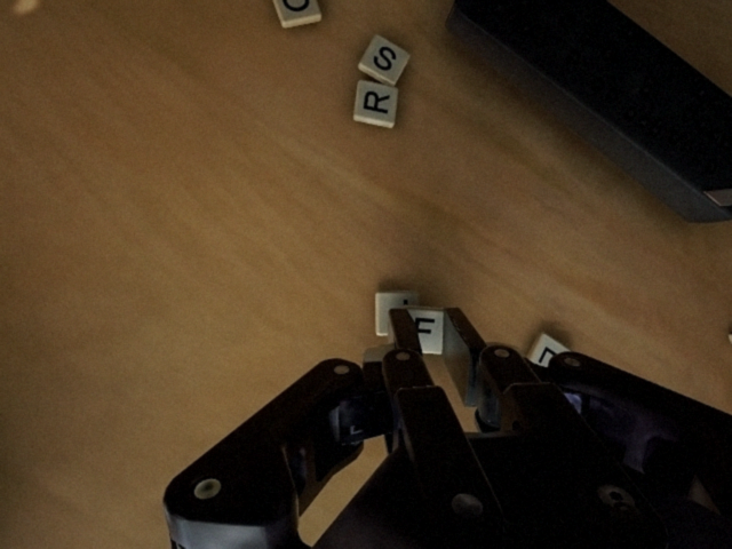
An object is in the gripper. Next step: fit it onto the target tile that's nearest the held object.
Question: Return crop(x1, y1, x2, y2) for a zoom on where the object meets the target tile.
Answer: crop(320, 240, 480, 400)
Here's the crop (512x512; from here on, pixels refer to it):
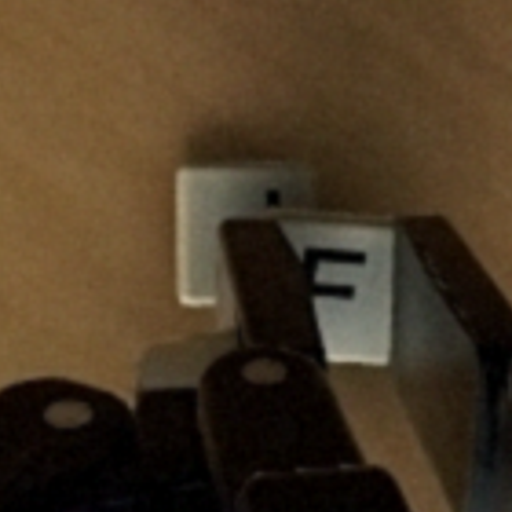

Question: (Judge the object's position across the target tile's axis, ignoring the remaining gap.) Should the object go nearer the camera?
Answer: Yes

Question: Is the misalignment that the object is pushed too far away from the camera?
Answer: Yes

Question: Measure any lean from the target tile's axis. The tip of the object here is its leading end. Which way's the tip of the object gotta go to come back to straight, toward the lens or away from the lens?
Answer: Toward

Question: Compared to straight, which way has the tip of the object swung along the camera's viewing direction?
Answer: Away from the camera

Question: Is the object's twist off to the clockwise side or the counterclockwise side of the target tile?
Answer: clockwise

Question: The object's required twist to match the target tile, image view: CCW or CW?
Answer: CCW

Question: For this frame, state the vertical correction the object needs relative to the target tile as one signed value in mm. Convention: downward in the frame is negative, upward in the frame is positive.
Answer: +7 mm

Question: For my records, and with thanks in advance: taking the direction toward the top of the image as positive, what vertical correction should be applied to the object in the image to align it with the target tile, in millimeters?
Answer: +7 mm

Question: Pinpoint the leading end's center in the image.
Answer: (324, 280)

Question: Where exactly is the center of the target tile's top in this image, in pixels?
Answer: (250, 232)

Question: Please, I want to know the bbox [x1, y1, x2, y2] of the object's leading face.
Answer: [242, 203, 408, 354]

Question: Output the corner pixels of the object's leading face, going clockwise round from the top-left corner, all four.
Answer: (261, 203), (408, 216), (385, 354), (242, 343)

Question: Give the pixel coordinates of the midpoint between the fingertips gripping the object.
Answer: (328, 287)

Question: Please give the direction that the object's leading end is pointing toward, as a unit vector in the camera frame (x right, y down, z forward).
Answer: [-0.06, -0.23, 0.97]

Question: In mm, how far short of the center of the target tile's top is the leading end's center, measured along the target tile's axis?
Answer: 7 mm

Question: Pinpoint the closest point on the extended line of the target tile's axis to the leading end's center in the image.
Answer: (265, 229)

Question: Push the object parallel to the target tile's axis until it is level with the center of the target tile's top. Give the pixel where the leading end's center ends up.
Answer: (307, 280)
